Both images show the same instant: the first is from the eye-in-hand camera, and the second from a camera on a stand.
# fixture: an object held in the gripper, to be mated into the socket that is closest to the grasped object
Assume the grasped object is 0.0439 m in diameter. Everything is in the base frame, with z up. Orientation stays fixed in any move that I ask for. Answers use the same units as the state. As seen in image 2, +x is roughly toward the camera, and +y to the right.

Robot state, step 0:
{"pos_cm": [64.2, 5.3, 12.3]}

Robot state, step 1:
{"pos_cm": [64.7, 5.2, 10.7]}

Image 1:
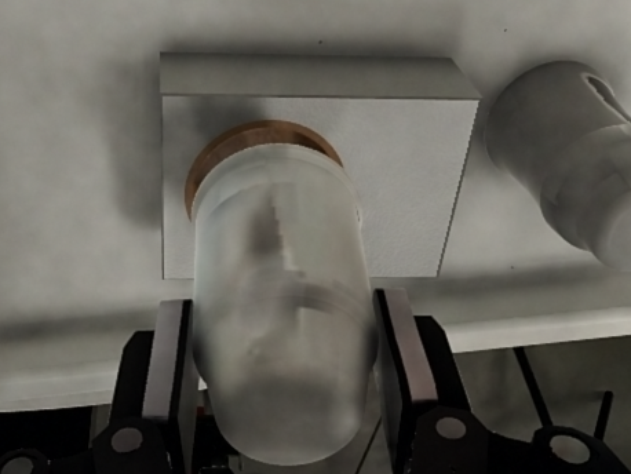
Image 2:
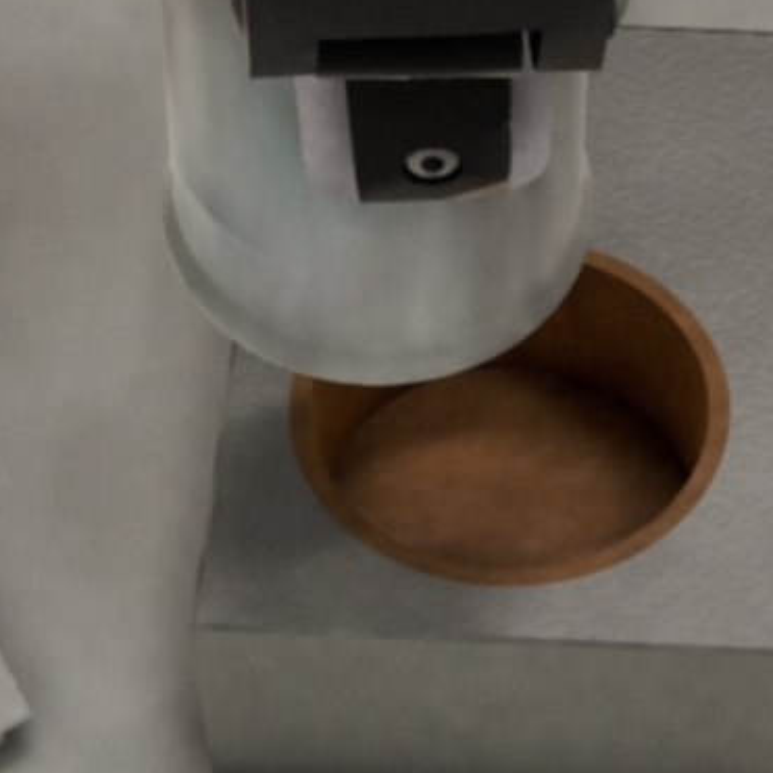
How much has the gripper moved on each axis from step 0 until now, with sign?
[0.5, -0.1, -1.6]
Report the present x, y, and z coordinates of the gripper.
[64.7, 5.2, 10.7]
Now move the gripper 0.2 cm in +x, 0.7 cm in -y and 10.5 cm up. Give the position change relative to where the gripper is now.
[0.2, -0.7, 10.5]
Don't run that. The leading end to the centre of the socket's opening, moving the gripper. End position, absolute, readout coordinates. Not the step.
[64.5, 6.5, 7.3]
